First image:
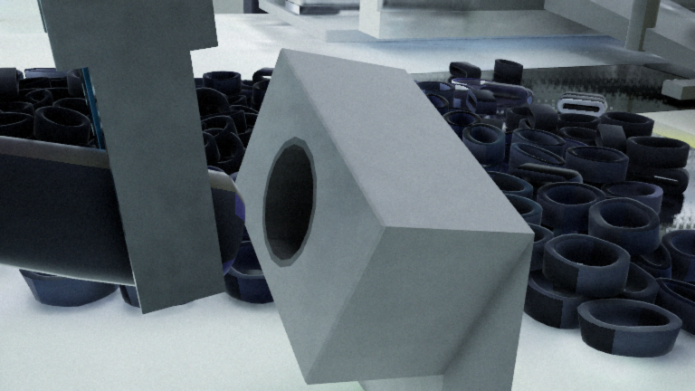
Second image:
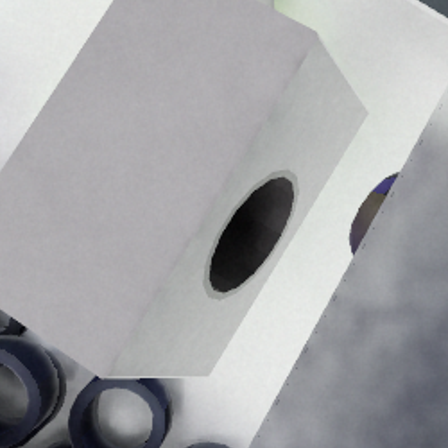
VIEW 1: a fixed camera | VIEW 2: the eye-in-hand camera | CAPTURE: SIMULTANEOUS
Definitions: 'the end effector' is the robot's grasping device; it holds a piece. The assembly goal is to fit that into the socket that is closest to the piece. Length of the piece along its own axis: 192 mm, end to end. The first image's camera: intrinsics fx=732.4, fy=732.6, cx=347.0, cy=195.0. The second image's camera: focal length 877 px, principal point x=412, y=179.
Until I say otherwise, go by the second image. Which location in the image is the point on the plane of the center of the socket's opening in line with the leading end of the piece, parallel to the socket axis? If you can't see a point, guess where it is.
x=292, y=162
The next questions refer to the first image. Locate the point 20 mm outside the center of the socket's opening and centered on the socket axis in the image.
x=214, y=197
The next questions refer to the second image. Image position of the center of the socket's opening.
x=253, y=235
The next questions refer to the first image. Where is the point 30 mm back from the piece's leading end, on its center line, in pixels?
x=92, y=212
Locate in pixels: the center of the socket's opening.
x=287, y=202
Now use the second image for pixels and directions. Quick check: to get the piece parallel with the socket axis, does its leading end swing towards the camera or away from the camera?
Towards
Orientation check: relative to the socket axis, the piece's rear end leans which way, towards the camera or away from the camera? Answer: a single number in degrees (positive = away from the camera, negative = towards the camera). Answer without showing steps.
-7
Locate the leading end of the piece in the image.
x=378, y=211
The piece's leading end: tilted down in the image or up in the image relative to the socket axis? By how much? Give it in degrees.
Up, 3°
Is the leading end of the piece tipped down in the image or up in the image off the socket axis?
Up
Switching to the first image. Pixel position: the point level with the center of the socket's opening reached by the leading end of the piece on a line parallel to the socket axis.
x=312, y=237
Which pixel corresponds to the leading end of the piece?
x=227, y=234
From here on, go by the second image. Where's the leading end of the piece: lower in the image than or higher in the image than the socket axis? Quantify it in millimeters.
Higher, 17.5 mm
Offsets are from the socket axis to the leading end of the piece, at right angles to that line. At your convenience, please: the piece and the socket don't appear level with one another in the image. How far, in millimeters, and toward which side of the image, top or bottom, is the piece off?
Toward the top, 17.5 mm
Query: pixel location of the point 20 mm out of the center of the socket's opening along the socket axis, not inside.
x=331, y=282
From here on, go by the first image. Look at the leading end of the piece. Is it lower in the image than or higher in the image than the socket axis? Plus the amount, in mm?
Lower, 8.5 mm
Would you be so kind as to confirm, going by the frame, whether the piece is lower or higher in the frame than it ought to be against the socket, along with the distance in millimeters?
Lower, 8.5 mm
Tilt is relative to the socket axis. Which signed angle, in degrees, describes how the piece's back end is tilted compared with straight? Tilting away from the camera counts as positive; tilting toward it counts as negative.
-2°
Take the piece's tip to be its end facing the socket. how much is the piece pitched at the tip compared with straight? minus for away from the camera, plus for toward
-2°
